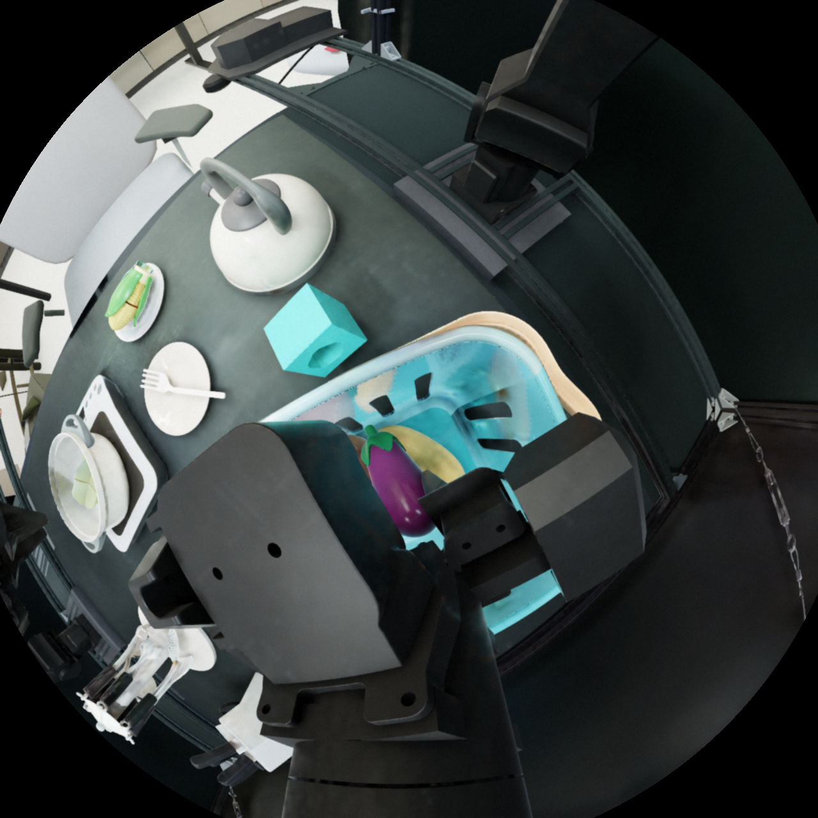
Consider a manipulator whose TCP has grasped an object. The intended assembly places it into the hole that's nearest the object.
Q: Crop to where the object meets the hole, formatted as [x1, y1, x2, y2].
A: [270, 280, 530, 540]
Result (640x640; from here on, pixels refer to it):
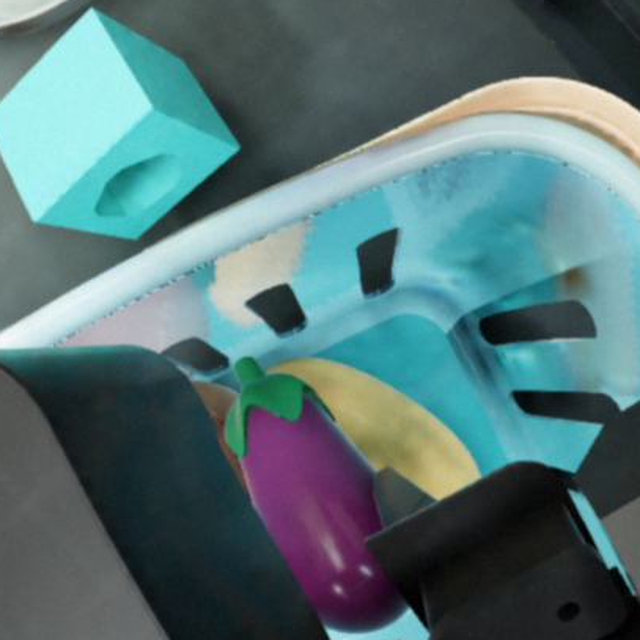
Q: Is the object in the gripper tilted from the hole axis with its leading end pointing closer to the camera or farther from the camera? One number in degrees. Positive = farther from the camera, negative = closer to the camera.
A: 17
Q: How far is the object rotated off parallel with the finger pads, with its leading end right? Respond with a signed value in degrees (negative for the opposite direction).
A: -5
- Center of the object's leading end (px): (242, 361)
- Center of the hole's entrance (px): (139, 187)
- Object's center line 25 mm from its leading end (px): (282, 435)
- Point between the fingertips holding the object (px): (326, 521)
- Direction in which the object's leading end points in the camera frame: [-0.47, -0.74, 0.48]
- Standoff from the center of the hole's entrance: 62.3 mm
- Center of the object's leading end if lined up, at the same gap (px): (243, 361)
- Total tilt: 17°
